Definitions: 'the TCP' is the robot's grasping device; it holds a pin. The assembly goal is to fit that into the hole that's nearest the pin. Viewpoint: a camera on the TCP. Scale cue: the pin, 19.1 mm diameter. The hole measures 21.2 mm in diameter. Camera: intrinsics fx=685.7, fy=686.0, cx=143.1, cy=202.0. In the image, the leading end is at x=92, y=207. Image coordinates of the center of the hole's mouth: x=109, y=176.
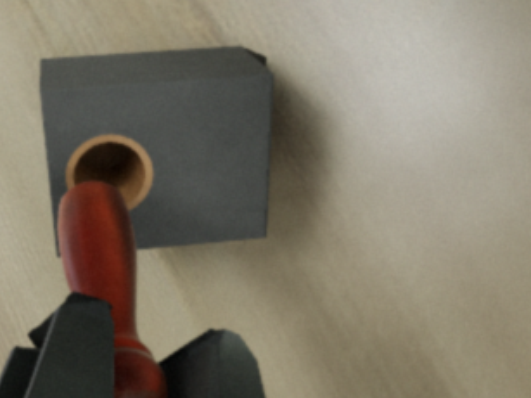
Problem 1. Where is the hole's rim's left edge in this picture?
x=74, y=182
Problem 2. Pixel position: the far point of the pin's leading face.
x=97, y=234
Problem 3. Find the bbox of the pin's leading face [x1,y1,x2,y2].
[58, 179, 125, 234]
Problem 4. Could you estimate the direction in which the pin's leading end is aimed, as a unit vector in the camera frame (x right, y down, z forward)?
[-0.14, -0.55, 0.82]
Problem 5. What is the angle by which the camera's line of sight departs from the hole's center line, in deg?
23
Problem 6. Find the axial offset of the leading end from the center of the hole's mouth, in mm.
19.4
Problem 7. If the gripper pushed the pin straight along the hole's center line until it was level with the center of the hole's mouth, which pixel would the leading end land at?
x=88, y=179
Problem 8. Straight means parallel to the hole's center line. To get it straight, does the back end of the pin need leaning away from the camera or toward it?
Toward the camera
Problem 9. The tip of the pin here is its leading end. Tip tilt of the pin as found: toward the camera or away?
As found, the tip is tilted 9° toward the camera.
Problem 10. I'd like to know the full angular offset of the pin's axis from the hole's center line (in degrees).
9
